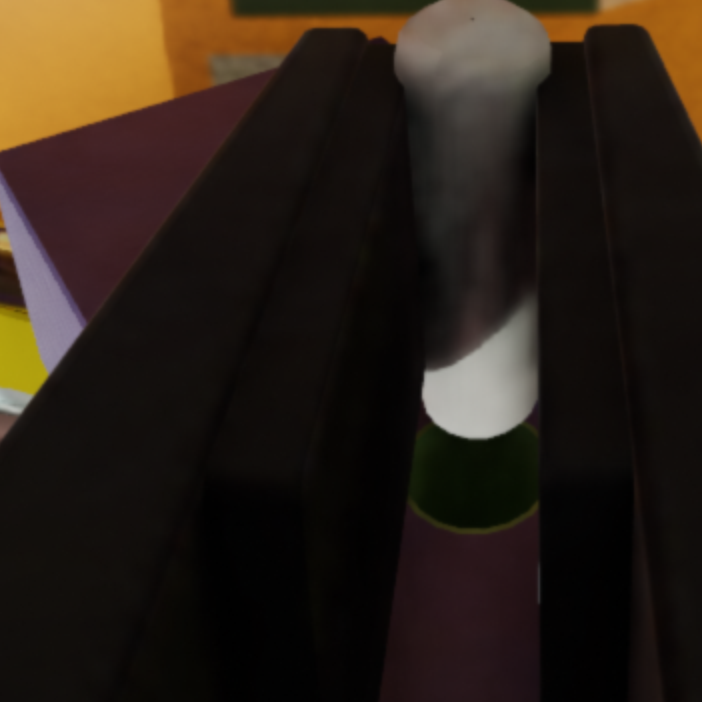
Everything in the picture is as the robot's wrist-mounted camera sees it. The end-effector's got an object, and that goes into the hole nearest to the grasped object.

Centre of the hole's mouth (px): [477, 468]
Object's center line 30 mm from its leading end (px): [474, 46]
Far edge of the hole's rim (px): [476, 413]
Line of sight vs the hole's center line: 40.9°
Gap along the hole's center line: 10.4 mm
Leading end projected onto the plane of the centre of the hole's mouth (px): [481, 503]
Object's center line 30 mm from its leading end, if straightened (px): [477, 40]
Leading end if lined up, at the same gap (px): [476, 371]
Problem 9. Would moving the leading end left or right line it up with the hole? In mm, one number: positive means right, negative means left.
-0.3
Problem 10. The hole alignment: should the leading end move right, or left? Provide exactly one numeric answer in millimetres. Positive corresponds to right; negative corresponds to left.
-0.3
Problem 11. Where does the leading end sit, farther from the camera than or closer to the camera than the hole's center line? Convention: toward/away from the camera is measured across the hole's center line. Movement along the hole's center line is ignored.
Closer
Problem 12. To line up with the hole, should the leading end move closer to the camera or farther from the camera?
Farther
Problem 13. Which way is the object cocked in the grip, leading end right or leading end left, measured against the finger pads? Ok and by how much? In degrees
Left, 1.0°
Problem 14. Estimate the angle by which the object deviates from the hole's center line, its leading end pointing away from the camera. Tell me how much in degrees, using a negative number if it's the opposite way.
+1.4
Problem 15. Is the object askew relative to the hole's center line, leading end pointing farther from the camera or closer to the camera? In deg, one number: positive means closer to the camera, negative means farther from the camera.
-1.4
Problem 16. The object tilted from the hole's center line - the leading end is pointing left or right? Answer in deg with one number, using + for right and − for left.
+0.4
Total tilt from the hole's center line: 1.4°
